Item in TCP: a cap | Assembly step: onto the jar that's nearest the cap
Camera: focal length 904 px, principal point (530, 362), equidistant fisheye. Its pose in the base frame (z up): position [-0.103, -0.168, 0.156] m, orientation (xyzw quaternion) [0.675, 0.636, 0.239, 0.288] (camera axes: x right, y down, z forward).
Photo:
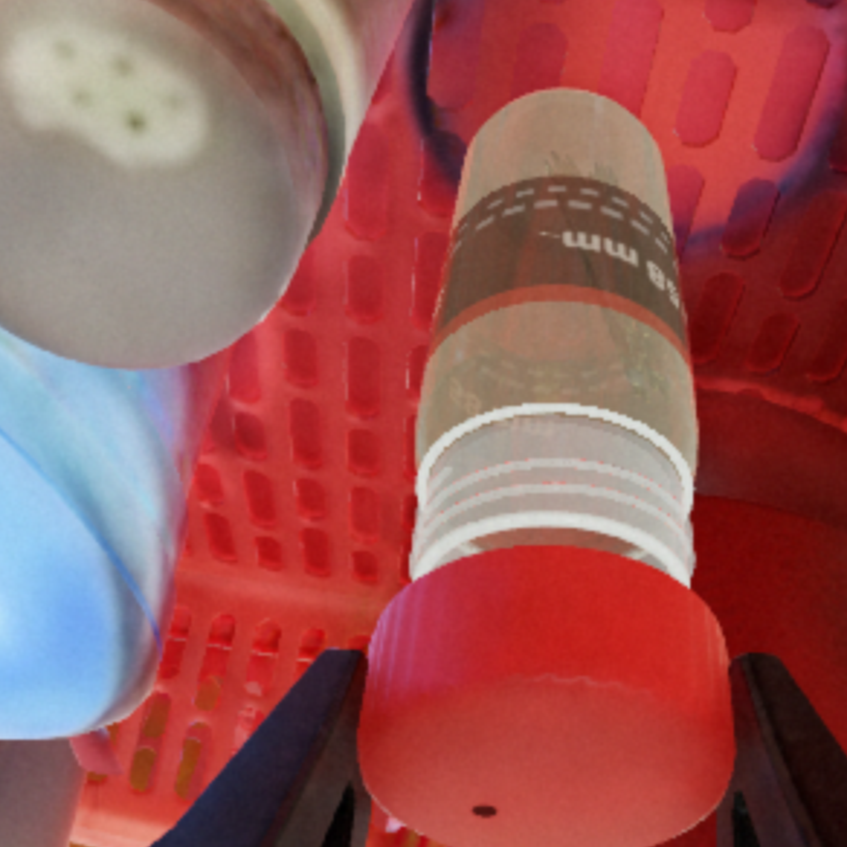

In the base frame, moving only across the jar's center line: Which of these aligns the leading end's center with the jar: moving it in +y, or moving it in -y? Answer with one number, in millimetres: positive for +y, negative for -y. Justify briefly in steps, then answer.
Move right ≈ 0.0 mm, along [0.08, 1.00, 0.00]
Move away from the camera ≈ -2.3 mm, along [1.00, -0.08, 0.00]
y: 0.0 × 1.0 + -2.3 × -0.08 = 0.2 mm
=> 0.2
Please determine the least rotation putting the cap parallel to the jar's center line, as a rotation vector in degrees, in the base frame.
[1, 11, 0]
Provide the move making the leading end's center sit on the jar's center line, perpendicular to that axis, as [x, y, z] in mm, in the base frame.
[-2.3, 0.2, 0.0]
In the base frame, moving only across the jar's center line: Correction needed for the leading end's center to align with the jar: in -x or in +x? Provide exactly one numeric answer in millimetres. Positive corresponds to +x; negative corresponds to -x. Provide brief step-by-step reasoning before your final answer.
Move right ≈ 0.0 mm, along [0.08, 1.00, 0.00]
Move away from the camera ≈ -2.3 mm, along [1.00, -0.08, 0.00]
x: 0.0 × 0.08 + -2.3 × 1.0 = -2.3 mm
=> -2.3
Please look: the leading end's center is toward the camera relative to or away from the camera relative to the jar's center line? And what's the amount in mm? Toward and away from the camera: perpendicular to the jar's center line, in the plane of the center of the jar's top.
2.3 mm away
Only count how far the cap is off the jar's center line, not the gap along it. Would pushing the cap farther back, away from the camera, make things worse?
Yes
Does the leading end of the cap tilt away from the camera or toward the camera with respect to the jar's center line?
Away
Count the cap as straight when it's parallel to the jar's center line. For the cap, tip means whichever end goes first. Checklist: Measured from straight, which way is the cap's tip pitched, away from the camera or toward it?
The tip is pitched 11° away from the camera.
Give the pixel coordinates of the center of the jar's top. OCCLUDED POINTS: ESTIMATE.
(551, 601)
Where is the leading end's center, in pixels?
(548, 669)
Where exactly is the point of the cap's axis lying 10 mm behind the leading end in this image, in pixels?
(546, 738)
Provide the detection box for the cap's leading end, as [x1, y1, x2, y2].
[370, 544, 726, 762]
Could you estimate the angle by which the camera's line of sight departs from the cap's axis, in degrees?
52
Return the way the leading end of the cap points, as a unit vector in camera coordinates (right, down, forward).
[0.03, -0.54, 0.84]
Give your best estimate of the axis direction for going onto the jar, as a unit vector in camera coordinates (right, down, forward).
[0.04, -0.69, 0.72]
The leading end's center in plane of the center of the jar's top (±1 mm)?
No
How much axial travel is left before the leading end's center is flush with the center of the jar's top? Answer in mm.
8.4 mm
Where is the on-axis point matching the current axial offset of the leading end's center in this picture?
(549, 661)
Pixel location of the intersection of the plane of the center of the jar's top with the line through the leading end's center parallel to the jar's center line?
(550, 610)
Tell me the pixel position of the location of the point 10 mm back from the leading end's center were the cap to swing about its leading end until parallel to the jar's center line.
(545, 745)
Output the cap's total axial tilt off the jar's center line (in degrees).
11
